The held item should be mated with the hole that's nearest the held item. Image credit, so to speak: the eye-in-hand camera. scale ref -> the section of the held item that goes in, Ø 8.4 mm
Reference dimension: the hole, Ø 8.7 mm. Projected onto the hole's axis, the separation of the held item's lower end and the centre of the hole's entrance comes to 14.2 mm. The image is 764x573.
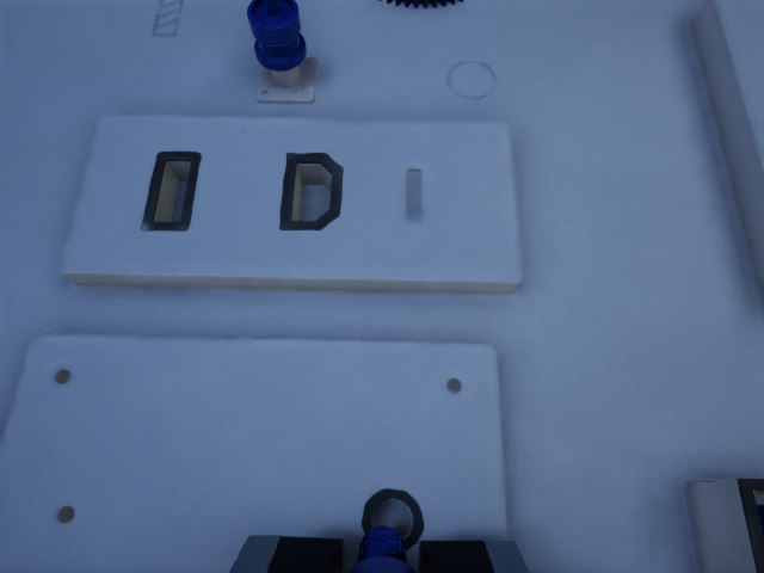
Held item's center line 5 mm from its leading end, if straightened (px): (382, 549)
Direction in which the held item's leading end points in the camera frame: [0.03, 0.09, 1.00]
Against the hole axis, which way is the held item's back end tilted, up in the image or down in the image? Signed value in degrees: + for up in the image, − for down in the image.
-17
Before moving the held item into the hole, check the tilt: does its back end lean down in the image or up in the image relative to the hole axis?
Down
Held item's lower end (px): (382, 547)
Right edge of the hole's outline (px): (413, 520)
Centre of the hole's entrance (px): (392, 520)
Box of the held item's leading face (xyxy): [359, 524, 405, 572]
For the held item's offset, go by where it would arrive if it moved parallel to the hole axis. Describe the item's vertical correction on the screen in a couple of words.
Move it up
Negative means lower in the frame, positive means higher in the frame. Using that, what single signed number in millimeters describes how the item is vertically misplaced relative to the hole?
-4.3 mm
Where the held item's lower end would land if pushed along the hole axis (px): (382, 543)
